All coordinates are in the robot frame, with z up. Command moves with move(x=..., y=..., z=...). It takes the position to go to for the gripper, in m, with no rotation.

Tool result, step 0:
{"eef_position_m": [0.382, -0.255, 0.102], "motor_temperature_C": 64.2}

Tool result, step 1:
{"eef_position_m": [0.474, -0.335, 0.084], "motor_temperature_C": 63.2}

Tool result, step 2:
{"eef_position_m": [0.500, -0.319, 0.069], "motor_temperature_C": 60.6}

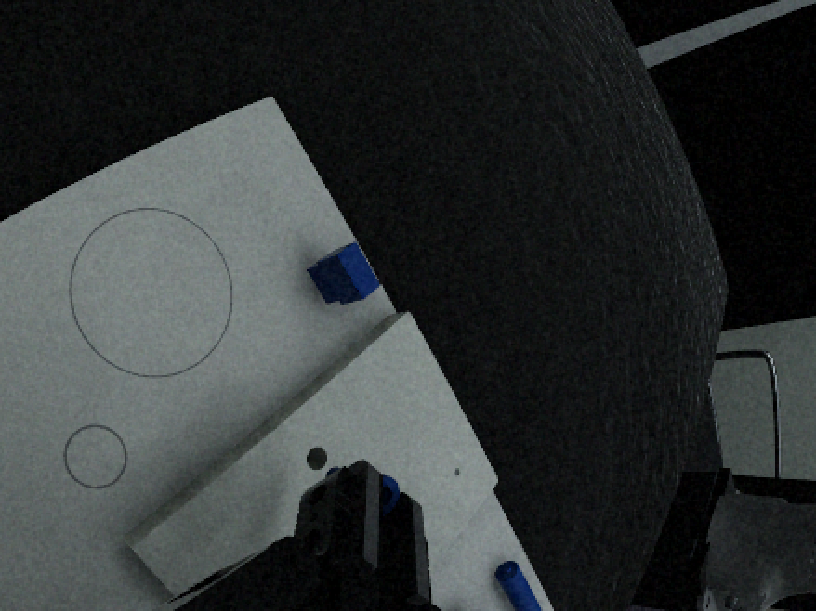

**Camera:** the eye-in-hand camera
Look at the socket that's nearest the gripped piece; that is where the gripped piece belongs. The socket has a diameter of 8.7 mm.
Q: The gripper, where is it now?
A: [0.500, -0.319, 0.069]
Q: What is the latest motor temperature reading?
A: 60.6 C
